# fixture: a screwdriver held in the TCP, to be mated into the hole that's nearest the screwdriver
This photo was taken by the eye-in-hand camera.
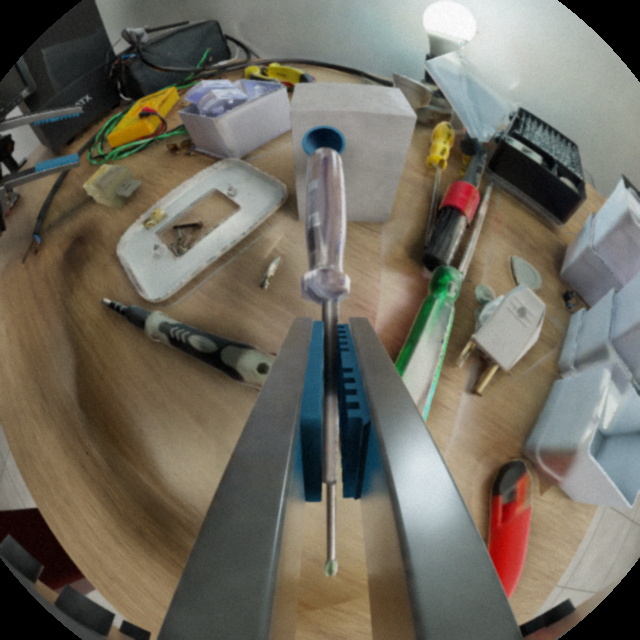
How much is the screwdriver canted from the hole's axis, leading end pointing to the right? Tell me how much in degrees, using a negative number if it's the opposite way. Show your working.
Leading end at (324, 157)
50 mm back along its center line: (325, 229)
If it were straight, that would be at (326, 228)
The difference has a component of 0.7 px to the left
At about 2.54 px/mm, that's 0.7 / 2.54 = 0.3 mm
Its rear end leans asin(0.3 / 50) = 0° that way
=> 0
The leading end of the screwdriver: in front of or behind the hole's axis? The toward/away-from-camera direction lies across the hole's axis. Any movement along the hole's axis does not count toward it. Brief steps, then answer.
Leading end at (324, 157), hole at (323, 143)
Gap along the axis ≈ 7.1 mm
Pushed straight in, it lands at (324, 150)
Its miss has a component of 6.4 px away from the viewer
Scale that way ≈ 1.53 px/mm
Offset = 6.4 / 1.53 = 4.2 mm
=> Behind
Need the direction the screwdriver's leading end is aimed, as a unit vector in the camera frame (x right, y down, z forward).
[0.00, -0.93, 0.36]
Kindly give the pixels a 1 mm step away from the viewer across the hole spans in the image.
1.5
